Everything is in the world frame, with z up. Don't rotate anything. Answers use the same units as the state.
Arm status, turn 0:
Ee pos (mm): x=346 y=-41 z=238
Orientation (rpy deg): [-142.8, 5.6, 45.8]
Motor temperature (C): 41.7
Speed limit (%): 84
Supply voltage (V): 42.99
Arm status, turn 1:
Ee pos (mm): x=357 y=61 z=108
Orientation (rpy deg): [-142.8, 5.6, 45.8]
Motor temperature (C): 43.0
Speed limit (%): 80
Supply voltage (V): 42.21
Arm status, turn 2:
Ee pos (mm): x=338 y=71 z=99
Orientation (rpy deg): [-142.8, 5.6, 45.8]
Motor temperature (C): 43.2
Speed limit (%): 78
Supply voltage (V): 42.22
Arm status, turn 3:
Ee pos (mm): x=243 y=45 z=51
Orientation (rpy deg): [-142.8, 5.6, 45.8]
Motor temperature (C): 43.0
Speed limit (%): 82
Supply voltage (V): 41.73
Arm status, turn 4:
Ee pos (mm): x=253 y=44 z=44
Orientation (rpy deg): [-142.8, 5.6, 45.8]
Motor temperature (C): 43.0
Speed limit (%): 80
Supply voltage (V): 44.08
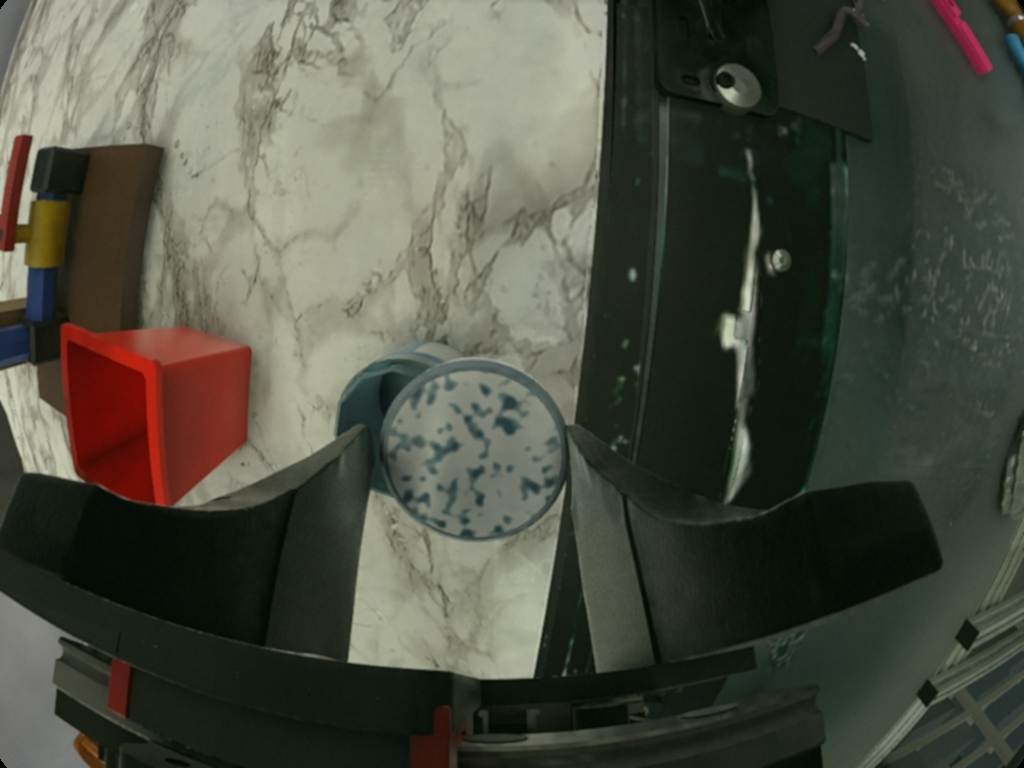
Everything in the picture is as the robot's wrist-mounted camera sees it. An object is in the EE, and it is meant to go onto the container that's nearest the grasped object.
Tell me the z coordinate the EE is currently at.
44 mm
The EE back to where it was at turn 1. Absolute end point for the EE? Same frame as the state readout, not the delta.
x=357 y=61 z=108
